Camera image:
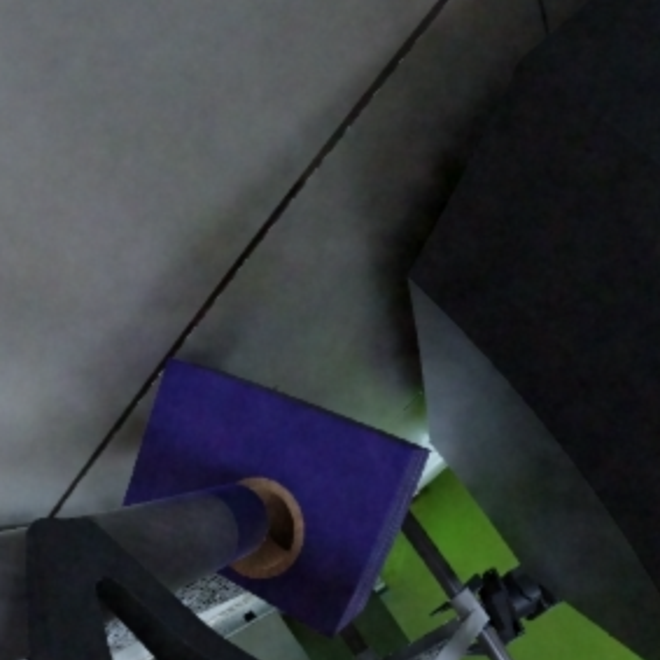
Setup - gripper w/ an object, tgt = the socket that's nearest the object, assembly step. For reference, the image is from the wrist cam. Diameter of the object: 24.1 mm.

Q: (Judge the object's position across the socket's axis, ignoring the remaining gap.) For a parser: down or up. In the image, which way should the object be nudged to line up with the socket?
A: down
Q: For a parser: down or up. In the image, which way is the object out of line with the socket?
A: up
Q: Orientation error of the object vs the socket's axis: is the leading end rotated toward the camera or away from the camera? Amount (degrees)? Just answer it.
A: Away, 2 degrees
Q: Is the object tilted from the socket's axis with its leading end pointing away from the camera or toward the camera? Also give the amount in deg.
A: Away, 2 degrees
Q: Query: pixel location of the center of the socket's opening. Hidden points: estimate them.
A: (256, 528)
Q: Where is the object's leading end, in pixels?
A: (235, 520)
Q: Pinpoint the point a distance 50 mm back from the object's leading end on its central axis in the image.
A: (143, 552)
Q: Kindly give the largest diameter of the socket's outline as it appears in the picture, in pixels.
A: 83 px
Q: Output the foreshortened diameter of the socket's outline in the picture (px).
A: 73 px
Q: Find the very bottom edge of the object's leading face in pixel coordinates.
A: (244, 555)
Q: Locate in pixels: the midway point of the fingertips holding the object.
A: (28, 557)
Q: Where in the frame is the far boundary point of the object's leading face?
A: (205, 527)
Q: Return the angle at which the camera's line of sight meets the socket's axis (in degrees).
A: 28 degrees
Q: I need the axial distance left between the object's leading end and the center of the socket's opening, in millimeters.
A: 12.6 mm
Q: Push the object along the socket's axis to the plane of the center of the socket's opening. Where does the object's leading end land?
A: (253, 516)
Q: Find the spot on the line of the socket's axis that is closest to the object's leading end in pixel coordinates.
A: (238, 533)
